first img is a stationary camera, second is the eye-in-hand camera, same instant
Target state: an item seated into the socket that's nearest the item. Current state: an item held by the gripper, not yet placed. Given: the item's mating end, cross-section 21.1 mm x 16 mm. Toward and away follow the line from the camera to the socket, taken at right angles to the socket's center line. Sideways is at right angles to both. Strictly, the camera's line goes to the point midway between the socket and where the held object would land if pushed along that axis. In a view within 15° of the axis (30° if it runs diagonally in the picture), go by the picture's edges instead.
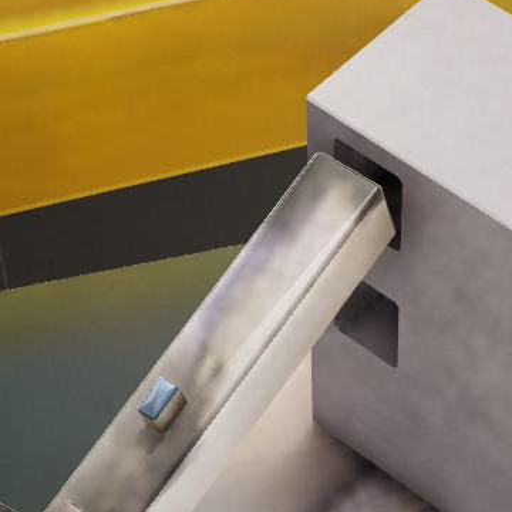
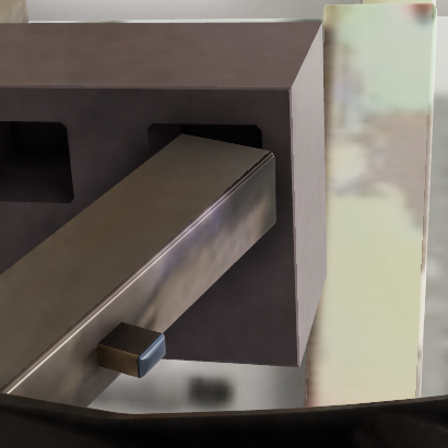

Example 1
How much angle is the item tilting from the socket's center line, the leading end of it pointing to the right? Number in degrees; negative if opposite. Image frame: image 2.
13.4

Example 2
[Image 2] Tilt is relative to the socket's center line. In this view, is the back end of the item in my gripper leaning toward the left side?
Yes

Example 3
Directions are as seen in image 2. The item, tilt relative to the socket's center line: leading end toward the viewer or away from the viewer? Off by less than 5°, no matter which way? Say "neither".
toward

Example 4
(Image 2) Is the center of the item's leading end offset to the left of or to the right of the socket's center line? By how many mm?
right, 5.0 mm

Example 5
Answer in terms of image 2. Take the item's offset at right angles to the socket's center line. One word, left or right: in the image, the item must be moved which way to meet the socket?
left

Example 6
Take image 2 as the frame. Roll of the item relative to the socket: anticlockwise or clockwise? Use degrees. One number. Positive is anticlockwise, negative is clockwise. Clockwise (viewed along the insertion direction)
-2.5

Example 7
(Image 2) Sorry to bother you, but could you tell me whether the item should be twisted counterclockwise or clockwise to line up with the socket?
Counterclockwise

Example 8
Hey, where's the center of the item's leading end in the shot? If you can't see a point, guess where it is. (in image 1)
(358, 190)

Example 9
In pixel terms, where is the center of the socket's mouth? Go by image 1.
(367, 195)

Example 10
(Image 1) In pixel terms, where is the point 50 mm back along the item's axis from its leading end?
(207, 393)

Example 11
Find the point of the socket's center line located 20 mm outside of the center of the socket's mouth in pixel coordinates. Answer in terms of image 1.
(300, 254)

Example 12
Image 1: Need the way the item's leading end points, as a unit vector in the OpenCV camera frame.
[0.56, -0.77, 0.30]

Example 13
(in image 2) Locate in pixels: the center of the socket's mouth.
(206, 166)

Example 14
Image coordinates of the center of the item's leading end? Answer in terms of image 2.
(229, 177)

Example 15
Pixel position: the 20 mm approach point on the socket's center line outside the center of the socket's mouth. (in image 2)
(183, 207)

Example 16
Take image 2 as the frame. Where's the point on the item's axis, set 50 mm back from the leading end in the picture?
(86, 301)

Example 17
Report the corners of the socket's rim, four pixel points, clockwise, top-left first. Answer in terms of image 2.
(146, 123), (261, 125), (264, 209), (153, 206)

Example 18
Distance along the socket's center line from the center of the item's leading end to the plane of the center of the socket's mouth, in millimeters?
3.5 mm

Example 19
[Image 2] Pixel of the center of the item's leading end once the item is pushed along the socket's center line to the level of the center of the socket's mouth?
(232, 170)

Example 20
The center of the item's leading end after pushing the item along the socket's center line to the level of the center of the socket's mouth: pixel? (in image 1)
(370, 179)

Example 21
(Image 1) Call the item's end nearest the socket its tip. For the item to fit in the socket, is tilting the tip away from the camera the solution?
Yes

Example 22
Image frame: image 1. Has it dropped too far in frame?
No

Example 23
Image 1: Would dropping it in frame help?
Yes
